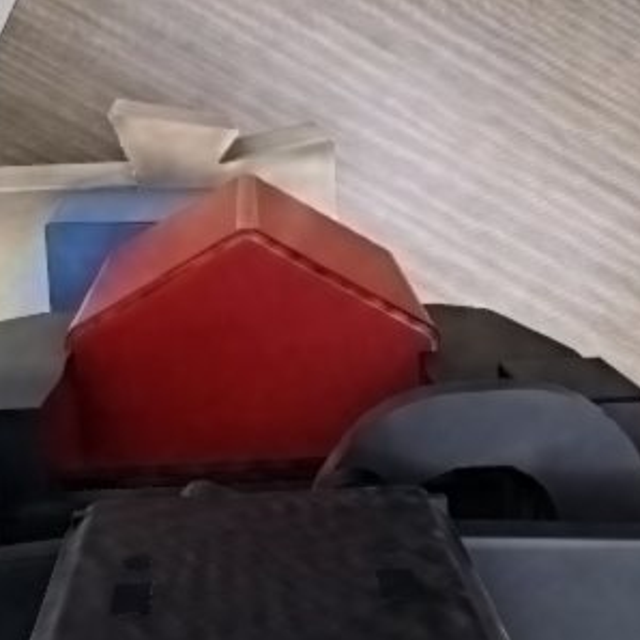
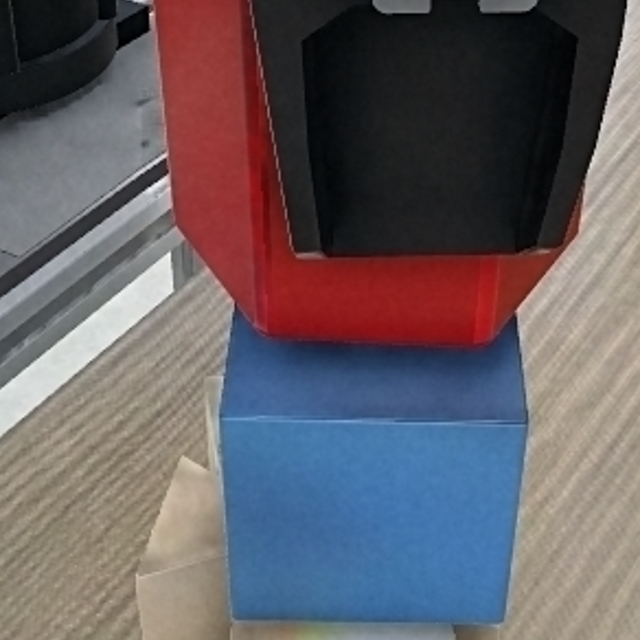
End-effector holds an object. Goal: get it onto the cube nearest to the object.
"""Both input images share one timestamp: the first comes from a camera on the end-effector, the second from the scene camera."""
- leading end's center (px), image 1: (249, 332)
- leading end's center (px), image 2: (377, 229)
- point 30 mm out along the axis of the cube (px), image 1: (154, 397)
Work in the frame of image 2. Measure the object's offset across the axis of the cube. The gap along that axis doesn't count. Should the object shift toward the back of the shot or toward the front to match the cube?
Toward the front
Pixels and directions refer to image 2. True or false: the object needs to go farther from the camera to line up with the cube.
False
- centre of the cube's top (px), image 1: (157, 327)
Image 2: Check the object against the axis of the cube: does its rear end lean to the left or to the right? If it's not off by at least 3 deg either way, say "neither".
neither
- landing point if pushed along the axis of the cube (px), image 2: (376, 258)
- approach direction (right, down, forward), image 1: [-0.12, -0.31, 0.94]
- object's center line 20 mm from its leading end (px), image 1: (250, 376)
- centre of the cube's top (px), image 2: (376, 328)
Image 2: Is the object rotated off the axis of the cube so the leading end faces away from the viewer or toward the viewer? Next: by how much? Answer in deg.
3 deg away
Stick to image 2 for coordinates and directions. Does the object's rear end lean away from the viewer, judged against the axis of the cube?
no
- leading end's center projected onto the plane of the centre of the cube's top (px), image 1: (248, 324)
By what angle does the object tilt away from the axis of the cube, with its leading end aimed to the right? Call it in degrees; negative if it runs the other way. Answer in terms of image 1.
3
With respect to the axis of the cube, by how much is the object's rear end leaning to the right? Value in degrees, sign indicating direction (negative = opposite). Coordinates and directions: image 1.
-3
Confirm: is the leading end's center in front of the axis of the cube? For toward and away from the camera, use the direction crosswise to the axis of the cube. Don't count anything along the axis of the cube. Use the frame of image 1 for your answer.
no
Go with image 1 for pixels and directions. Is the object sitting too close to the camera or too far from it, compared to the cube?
Too far
